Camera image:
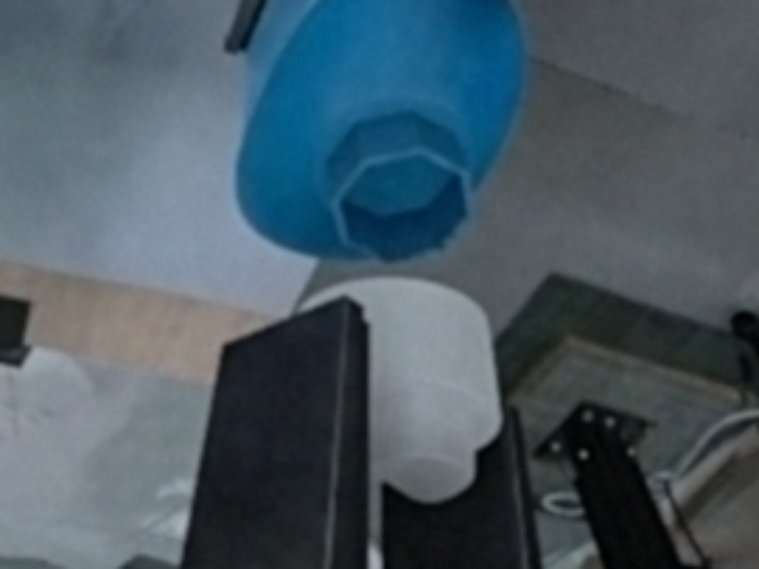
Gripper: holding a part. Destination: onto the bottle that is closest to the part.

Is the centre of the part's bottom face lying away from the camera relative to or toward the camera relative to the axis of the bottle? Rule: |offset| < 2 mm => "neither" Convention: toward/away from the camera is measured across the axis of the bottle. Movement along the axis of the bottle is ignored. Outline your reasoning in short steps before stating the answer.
Leading end at x=389, y=330, bottle at x=403, y=208
Gap along the axis ≈ 20.9 mm
Pushed straight on, it lands at x=375, y=246
Its miss has a component of 31.4 px away from the camera
Scale that way ≈ 4.2 px/mm
Offset = 31.4 / 4.2 = 7.5 mm
Answer: Away

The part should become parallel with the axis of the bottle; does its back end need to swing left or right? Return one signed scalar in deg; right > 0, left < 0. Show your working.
Leading end at x=389, y=330
20 mm back along its center line: x=391, y=451
If it were straight, that would be at x=408, y=434
The difference has a component of 20.6 px left
At about 6.89 px/mm, that's 20.6 / 6.89 = 3.0 mm
Its back end leans asin(3.0 / 20) = 9° that way, so its leading end points right
Answer: +9

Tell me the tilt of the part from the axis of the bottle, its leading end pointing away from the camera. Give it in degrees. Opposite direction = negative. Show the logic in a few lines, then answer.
If it were straight, the part would be seen about 48° from end-on
It's seen about 61° from end-on
Its back end leans 61 - 48 = 13° away from the camera, so its leading end points toward the camera
Answer: -13

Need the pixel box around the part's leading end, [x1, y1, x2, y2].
[294, 278, 487, 374]

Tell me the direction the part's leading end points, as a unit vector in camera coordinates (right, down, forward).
[0.07, -0.76, 0.65]

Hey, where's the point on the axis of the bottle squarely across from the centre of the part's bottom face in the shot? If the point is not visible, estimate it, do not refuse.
x=422, y=291
